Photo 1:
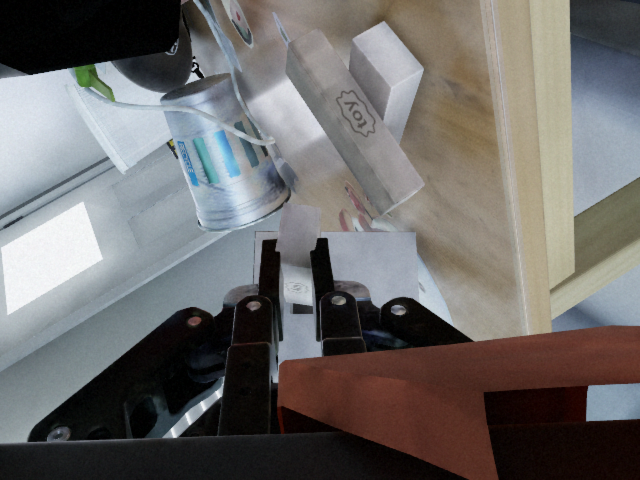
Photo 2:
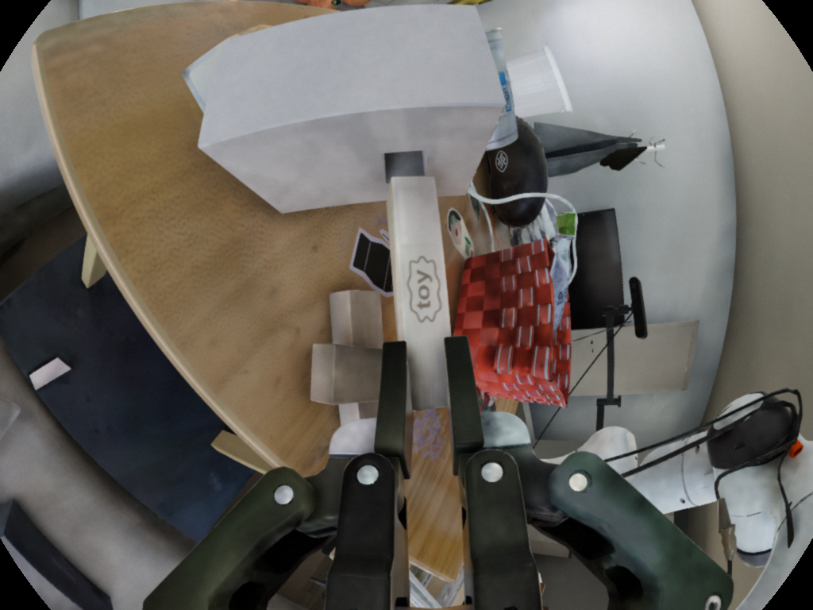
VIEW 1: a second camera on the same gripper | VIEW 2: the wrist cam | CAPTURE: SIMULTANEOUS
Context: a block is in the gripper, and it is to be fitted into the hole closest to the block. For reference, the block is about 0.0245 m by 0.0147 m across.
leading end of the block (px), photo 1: (303, 280)
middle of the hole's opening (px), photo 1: (305, 289)
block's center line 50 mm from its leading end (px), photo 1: (299, 253)
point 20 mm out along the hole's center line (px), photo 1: (304, 280)
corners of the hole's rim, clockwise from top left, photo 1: (290, 266), (319, 266), (319, 314), (289, 313)
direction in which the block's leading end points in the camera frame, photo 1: [0.00, 0.31, 0.95]
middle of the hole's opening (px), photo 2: (405, 168)
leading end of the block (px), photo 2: (408, 189)
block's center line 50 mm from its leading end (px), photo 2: (421, 329)
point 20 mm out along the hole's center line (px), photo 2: (409, 220)
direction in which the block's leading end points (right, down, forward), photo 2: [-0.09, -1.00, 0.03]
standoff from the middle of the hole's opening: 7.2 mm
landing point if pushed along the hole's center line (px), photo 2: (406, 171)
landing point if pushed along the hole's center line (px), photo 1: (303, 283)

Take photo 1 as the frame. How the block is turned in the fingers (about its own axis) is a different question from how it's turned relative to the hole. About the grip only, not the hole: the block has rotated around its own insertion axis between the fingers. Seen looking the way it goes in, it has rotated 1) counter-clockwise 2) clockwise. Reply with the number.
2

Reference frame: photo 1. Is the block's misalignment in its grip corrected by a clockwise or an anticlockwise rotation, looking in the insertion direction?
Anticlockwise

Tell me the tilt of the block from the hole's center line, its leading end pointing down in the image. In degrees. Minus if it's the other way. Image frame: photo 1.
0

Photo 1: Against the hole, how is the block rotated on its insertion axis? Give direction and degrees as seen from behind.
Clockwise 8°

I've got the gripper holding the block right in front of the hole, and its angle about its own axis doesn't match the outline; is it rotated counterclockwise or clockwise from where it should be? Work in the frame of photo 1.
It's rotated 8° clockwise from where it should be.

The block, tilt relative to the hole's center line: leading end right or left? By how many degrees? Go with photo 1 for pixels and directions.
0°

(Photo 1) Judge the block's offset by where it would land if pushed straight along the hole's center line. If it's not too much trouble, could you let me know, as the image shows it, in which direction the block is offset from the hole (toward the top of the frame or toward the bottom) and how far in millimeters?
Toward the top of the frame, 3.1 mm

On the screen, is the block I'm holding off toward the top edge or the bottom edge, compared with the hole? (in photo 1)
top
